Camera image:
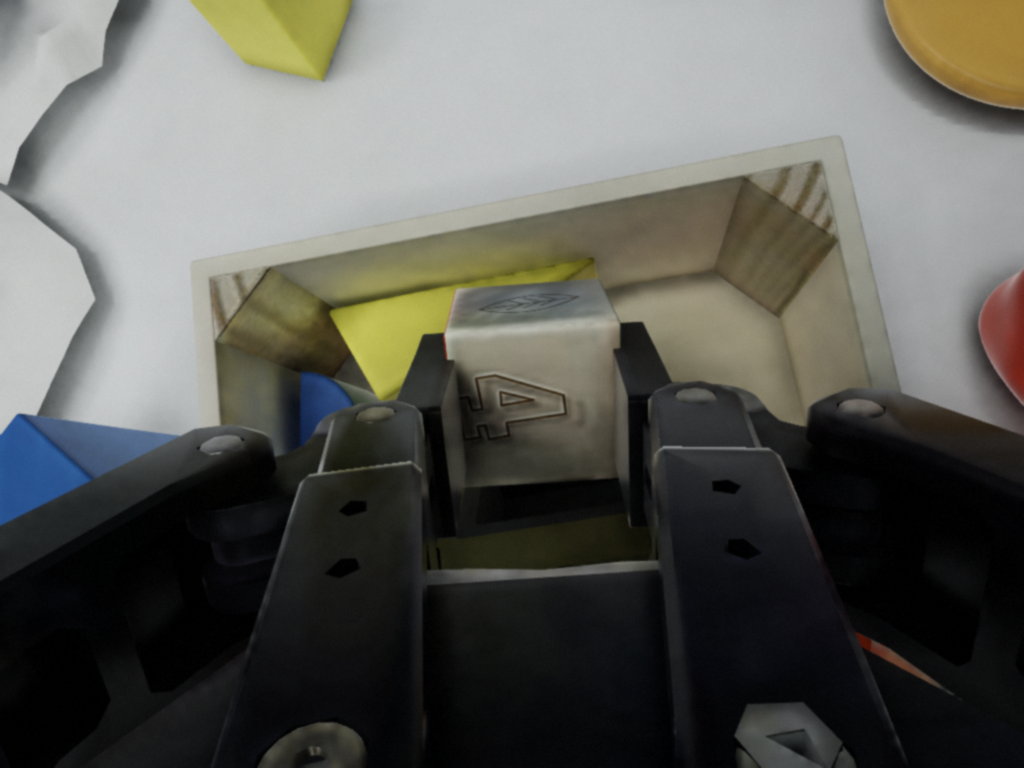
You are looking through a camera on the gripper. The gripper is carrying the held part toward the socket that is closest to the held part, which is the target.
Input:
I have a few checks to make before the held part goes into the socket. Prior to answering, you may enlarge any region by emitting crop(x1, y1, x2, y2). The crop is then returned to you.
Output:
crop(320, 290, 690, 660)
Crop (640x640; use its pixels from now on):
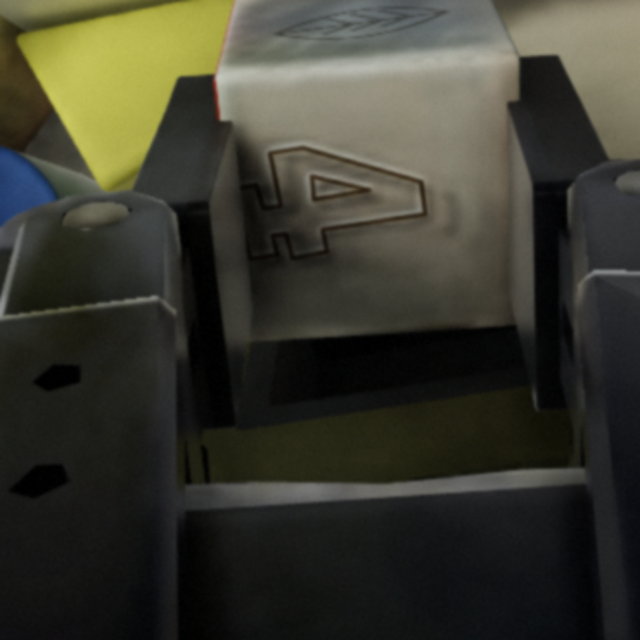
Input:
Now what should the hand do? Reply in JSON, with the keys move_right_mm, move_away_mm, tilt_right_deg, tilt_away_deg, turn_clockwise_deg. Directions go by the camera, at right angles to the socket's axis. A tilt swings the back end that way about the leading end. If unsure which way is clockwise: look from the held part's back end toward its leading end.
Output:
{"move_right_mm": 3.3, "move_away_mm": 2.3, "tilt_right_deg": -9, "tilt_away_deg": -1, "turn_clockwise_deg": 4}
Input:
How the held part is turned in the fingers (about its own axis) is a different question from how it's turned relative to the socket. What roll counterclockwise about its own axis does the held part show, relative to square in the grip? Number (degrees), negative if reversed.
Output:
1
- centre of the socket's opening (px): (413, 305)
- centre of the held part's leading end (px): (376, 272)
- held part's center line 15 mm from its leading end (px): (368, 150)
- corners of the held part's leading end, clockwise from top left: (254, 226), (488, 210), (524, 328), (241, 346)
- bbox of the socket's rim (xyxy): [267, 219, 567, 408]
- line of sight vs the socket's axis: 60 deg
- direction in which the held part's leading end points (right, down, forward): [0.07, 0.93, 0.37]
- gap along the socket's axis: 7 mm
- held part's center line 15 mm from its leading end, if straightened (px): (348, 154)
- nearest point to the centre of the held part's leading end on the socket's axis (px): (402, 257)
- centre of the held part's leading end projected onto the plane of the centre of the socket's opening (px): (388, 321)
